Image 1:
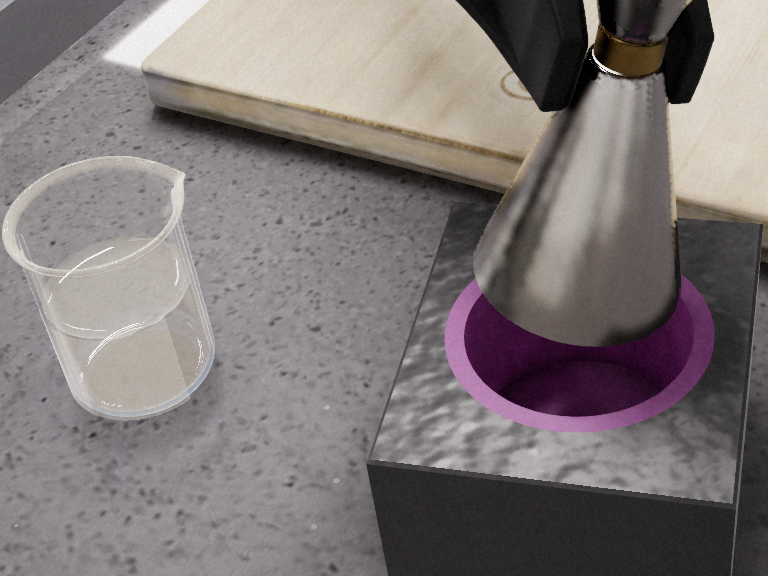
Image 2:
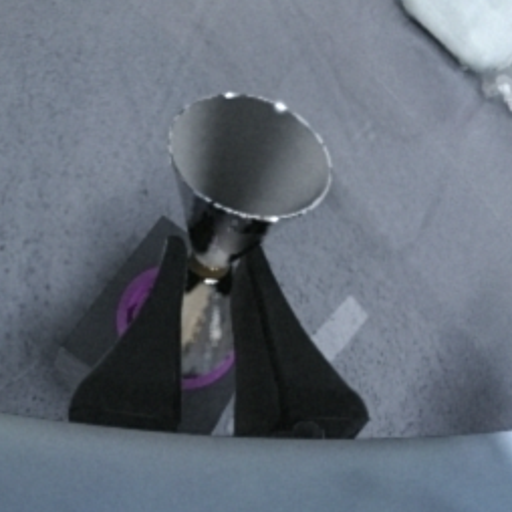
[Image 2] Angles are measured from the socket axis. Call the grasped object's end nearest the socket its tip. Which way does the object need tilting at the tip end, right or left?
Left
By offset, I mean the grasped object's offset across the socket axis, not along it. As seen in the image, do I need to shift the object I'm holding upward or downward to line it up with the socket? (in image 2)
upward
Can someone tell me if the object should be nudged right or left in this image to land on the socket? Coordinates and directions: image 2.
It should be nudged right.
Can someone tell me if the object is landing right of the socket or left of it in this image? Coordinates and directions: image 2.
It's landing left of it.
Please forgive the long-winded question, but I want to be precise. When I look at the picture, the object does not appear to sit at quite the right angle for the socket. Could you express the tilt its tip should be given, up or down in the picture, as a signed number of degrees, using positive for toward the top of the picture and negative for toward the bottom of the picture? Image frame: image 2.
+3°
